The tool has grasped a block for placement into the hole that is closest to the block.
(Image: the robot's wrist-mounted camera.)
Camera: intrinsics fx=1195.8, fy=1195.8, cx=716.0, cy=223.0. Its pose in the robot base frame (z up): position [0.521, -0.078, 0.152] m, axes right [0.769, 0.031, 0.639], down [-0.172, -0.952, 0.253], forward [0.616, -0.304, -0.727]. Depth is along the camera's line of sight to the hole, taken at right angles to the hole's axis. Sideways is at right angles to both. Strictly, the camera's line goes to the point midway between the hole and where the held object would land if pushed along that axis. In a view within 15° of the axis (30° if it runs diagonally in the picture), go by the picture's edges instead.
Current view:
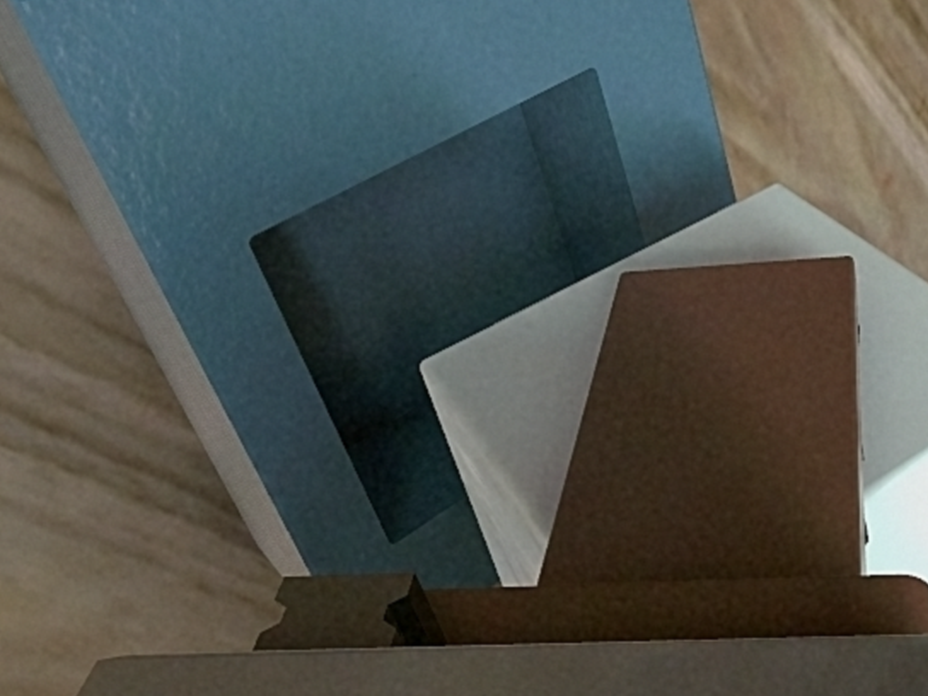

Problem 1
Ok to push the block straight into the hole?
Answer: Not yet. Swing the block's tail end 10.6 degrees up in the image, pivoting on its leading end. Shift the block 1.5 mm up in the image and 10.0 mm towards the camera. Then slide it straight in.

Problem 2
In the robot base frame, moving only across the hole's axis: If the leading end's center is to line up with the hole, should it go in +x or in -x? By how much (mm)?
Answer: -x, 6.8 mm

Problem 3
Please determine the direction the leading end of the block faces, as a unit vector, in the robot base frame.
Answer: [0.09, 0.16, -0.98]

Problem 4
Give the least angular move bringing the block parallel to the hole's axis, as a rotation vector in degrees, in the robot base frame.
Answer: [-9, 5, 0]

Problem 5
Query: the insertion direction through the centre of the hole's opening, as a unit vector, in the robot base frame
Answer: [0.00, 0.00, -1.00]
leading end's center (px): (644, 408)
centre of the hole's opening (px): (493, 305)
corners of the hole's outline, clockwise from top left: (246, 239), (595, 65), (676, 353), (391, 546)
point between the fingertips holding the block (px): (770, 473)
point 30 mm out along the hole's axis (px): (605, 372)

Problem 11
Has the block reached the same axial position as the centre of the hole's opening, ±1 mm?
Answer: no
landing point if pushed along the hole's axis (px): (532, 340)
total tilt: 10.7 degrees
